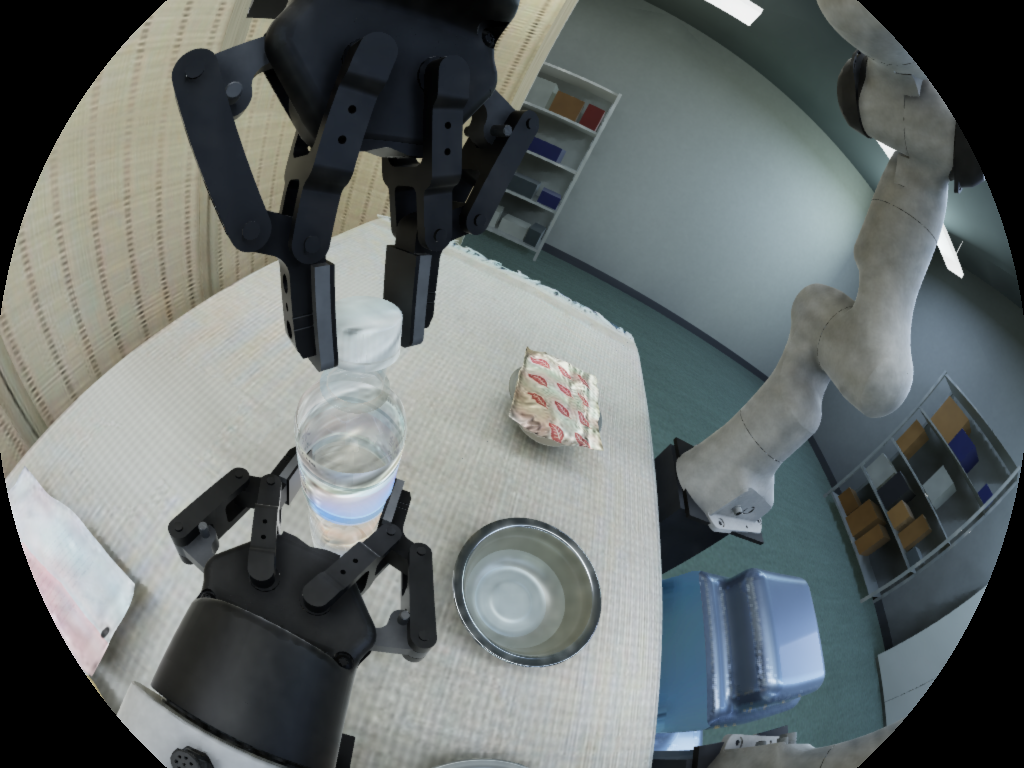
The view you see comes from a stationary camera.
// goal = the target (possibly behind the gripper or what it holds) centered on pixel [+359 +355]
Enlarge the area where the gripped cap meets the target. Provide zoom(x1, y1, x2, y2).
zoom(300, 280, 440, 420)
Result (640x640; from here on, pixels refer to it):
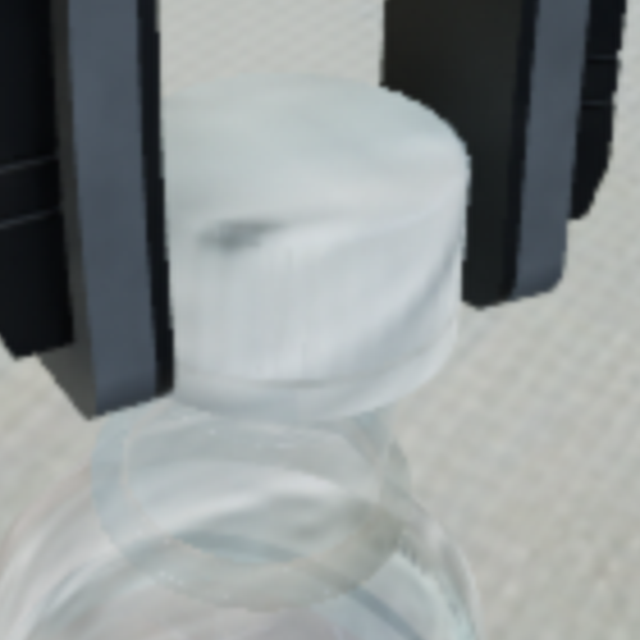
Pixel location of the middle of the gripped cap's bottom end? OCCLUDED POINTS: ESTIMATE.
[283, 317]
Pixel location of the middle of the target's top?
[270, 345]
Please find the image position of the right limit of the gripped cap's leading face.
[459, 325]
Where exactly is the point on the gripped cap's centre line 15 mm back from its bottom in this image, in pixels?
[286, 159]
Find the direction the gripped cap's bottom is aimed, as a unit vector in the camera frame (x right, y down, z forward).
[-0.24, 0.79, 0.57]
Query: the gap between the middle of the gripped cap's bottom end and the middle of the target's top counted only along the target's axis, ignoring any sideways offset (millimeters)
5.2 mm
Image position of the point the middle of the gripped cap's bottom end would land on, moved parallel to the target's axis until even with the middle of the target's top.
[275, 362]
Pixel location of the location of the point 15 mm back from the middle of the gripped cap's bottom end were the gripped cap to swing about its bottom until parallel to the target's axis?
[308, 173]
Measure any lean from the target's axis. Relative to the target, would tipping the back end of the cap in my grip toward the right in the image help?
Yes
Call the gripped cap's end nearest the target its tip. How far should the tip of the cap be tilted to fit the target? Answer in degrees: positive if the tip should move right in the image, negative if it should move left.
-8°
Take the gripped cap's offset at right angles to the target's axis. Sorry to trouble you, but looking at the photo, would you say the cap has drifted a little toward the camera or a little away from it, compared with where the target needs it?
toward
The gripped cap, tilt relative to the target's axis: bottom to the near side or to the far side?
near side
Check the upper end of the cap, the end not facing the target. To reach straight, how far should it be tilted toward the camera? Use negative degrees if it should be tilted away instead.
7°
